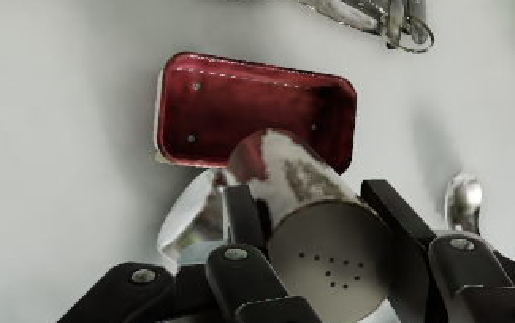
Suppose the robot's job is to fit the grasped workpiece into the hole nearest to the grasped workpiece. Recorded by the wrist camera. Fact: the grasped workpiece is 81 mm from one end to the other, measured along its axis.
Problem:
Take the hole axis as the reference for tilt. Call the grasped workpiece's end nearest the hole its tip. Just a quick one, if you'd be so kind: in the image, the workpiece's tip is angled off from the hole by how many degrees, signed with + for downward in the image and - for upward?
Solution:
-13°
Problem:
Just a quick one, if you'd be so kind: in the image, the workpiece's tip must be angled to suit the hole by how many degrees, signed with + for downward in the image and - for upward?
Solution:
+13°
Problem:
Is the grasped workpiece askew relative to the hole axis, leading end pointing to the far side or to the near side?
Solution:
far side
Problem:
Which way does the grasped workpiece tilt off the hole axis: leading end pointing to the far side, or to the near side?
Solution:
far side
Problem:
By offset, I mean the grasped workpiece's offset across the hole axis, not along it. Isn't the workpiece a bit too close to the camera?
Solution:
Yes
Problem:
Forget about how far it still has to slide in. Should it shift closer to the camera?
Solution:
No
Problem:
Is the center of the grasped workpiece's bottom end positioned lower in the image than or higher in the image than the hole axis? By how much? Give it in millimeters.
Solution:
21.9 mm lower
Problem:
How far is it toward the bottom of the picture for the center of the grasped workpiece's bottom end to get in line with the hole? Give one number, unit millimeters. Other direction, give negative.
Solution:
-21.9
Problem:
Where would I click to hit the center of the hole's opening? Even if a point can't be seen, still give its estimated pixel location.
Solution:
(264, 117)
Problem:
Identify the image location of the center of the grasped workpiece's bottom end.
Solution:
(271, 173)
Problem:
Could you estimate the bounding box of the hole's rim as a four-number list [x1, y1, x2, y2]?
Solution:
[160, 52, 355, 174]
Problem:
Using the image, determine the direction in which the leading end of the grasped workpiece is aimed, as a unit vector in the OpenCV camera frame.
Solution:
[-0.07, -0.22, 0.97]
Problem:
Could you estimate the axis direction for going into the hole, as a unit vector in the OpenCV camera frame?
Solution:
[-0.39, -0.01, 0.92]
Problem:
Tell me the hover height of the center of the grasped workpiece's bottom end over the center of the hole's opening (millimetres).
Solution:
49.5
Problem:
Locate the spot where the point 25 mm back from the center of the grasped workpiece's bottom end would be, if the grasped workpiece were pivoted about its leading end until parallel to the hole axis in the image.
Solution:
(309, 177)
